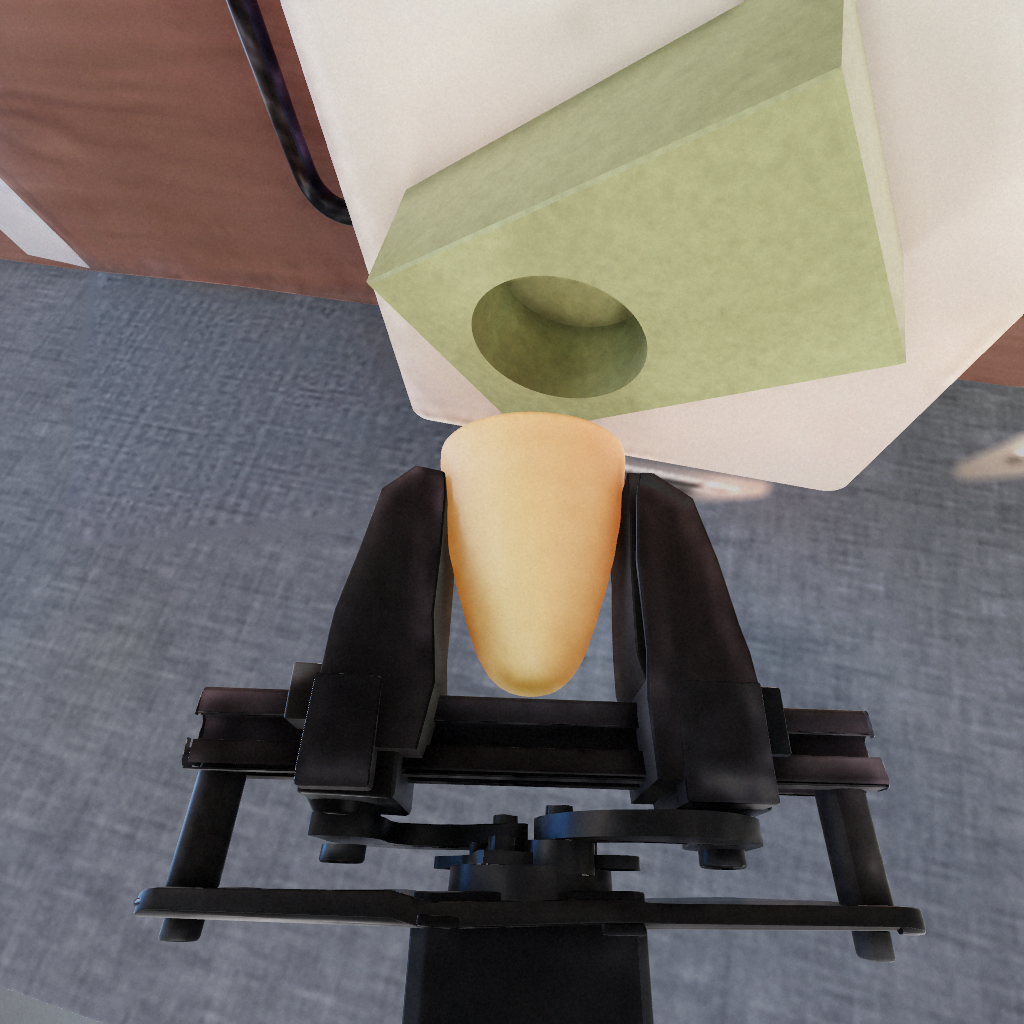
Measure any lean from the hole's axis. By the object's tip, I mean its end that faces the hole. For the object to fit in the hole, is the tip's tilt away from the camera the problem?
No
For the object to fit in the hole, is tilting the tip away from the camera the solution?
Yes
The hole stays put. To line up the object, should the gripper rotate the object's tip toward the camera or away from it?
Rotate the tip 1.7° away from the camera.
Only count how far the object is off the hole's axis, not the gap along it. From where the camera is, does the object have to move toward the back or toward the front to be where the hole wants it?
front
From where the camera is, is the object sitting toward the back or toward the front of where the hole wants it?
back
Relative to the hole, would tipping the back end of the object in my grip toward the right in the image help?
No
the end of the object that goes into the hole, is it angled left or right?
left
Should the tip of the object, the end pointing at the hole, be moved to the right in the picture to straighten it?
Yes
